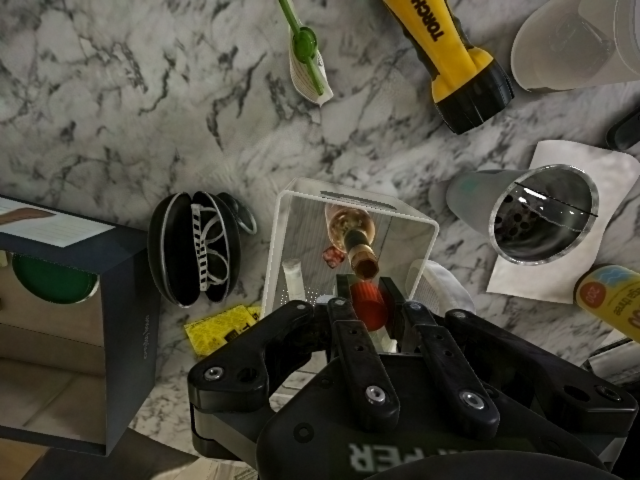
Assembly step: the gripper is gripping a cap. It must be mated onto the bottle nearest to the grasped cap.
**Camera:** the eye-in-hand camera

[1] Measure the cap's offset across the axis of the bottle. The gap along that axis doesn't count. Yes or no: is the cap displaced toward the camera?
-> No
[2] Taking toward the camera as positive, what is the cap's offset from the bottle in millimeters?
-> -1.3 mm
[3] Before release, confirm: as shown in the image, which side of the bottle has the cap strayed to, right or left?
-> Left
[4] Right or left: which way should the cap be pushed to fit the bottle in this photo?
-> It should be pushed to the right.
